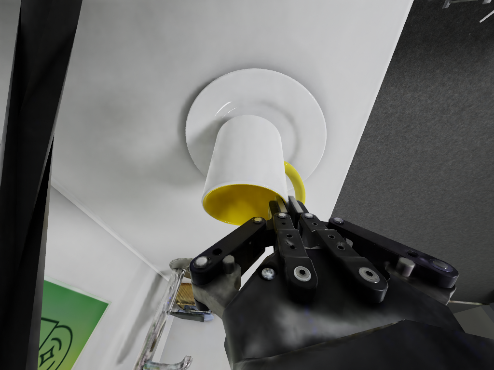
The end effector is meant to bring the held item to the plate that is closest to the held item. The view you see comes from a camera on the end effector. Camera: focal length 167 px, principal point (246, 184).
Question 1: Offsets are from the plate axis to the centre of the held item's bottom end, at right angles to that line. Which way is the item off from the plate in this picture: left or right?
left
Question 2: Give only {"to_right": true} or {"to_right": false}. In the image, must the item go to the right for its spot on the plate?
{"to_right": true}
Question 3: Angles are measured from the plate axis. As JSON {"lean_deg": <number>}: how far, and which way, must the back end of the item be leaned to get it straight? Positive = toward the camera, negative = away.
{"lean_deg": 9}
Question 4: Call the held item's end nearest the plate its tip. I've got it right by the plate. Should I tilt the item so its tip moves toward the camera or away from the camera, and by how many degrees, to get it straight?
Tip away from the camera, 9°
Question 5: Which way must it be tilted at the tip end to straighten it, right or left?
right
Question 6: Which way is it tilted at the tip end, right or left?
left
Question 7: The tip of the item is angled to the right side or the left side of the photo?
It is angled to the left side.
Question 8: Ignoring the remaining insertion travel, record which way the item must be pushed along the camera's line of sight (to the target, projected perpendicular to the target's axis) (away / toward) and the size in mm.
Away, 14 mm
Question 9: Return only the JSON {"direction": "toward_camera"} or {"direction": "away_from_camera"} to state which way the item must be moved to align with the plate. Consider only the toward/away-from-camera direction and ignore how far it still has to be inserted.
{"direction": "away_from_camera"}
